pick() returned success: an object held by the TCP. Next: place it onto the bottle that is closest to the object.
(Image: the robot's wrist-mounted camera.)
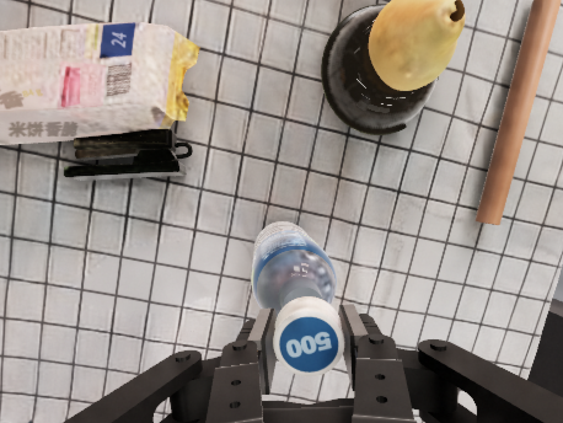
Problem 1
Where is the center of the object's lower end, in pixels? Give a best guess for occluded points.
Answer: [308, 328]

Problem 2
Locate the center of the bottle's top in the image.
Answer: [303, 307]

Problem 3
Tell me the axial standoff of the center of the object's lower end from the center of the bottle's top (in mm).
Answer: 39.8 mm

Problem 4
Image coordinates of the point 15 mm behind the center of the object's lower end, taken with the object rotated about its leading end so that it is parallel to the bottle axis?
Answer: [313, 343]

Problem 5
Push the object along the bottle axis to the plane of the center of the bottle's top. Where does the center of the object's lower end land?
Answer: [298, 299]

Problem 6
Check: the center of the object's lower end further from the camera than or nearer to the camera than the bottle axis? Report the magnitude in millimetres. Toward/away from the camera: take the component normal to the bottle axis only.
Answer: nearer, 5.5 mm

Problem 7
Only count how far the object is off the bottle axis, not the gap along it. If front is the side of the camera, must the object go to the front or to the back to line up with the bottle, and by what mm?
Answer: To the back, 5.5 mm.

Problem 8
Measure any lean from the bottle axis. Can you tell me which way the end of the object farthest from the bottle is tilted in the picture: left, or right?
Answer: Left

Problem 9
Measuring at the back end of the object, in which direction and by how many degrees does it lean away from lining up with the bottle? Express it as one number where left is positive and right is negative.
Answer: +6°

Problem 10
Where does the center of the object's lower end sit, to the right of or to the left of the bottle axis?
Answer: left

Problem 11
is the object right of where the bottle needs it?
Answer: no
